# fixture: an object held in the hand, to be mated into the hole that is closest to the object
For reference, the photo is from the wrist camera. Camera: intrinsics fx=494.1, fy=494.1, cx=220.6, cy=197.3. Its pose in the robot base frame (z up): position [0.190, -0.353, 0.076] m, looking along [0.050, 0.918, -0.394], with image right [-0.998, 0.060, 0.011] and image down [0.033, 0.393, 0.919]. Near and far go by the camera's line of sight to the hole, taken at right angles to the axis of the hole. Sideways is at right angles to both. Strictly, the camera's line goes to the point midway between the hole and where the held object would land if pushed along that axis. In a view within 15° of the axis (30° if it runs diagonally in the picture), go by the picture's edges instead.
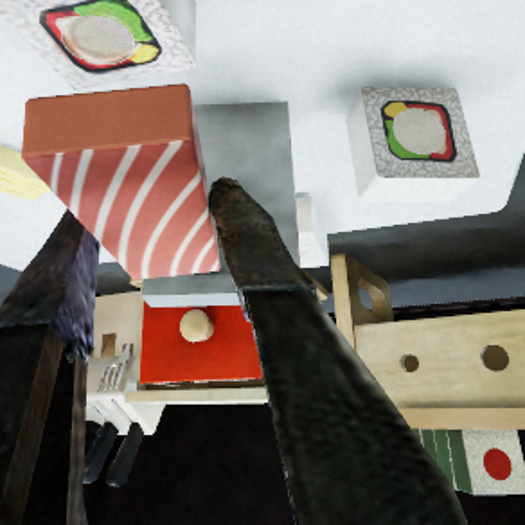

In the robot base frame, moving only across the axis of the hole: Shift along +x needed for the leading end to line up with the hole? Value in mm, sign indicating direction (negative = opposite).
-7.5
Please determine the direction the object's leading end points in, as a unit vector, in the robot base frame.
[0.01, 1.00, -0.01]
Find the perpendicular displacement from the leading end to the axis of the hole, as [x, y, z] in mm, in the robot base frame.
[-7.5, 0.0, -7.3]
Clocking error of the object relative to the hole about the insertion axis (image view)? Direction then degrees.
CCW 5 deg
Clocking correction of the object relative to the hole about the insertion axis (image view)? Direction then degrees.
CW 5 deg
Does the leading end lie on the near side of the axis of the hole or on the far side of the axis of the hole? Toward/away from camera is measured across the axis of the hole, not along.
Near side
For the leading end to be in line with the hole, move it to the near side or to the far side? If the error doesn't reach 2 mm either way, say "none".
Far side
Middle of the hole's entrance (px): (208, 256)
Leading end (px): (175, 257)
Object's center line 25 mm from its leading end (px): (162, 229)
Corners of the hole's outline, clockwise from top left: (169, 239), (247, 237), (249, 273), (168, 275)
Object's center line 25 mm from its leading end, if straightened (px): (161, 228)
